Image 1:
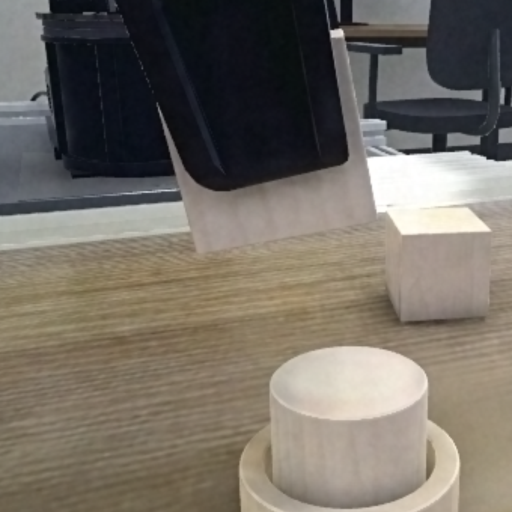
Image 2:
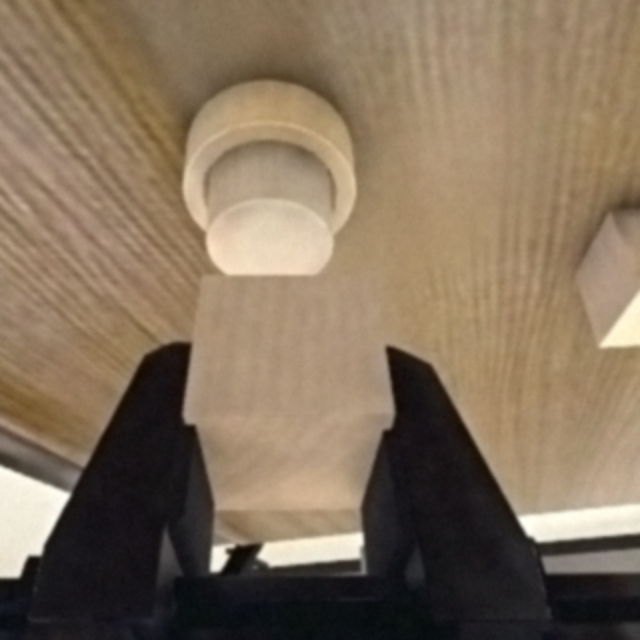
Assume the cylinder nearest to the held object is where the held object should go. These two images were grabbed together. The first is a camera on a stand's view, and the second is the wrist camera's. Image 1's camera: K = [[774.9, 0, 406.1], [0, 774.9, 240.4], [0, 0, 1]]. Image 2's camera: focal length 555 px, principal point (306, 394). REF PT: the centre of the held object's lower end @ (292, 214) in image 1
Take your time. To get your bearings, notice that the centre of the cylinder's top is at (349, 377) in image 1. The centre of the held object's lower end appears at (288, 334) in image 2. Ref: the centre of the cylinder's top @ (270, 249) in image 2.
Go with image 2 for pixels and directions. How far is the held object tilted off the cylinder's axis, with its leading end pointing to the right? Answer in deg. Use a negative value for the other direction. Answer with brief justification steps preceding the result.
Leading end at (288, 334)
20 mm back along its center line: (289, 420)
If it were straight, that would be at (290, 430)
The difference has a component of 1.4 px to the left
At about 5.86 px/mm, that's 1.4 / 5.86 = 0.2 mm
Its rear end leans asin(0.2 / 20) = 1° that way, so its leading end points to the right
Final answer: 1
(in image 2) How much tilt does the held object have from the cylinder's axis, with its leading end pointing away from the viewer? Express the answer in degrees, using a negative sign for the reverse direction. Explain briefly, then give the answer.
If it were straight, the held object would be seen about 56° from end-on
It's seen about 46° from end-on
Its rear end leans 56 - 46 = 10° toward the viewer, so its leading end points away from the viewer
Final answer: 10
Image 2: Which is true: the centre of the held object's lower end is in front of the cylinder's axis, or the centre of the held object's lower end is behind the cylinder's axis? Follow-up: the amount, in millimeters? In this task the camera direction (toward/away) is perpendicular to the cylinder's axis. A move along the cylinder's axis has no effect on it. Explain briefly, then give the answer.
Image 2: leading end at (288, 334), cylinder at (270, 249)
Image 1: leading end at (292, 214), cylinder at (349, 377)
Let g be the gap along the axis, d the offset away from image 2's camera, and s the offset to the right in image 2
s ≈ 3.8 mm
In image 2 it looks 15.7 mm out along the axis: 0.74 g + 0.67 d - 0.01 s = 15.7
In image 1 it looks -9.9 mm across the axis (right is positive): 1.0 d = -9.9
Solving: g = 30.2 mm, d = -9.9 mm
Final answer: 9.9 mm in front
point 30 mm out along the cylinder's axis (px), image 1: (348, 221)
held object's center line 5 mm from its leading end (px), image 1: (286, 187)
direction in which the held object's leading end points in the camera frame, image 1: [0.16, 0.94, 0.31]
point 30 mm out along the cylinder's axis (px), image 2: (269, 360)
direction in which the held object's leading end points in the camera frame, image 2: [-0.02, -0.79, 0.61]
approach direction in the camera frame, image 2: [-0.03, -0.89, 0.46]
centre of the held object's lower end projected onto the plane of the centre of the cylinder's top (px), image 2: (286, 217)
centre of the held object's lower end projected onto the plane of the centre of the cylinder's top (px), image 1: (296, 369)
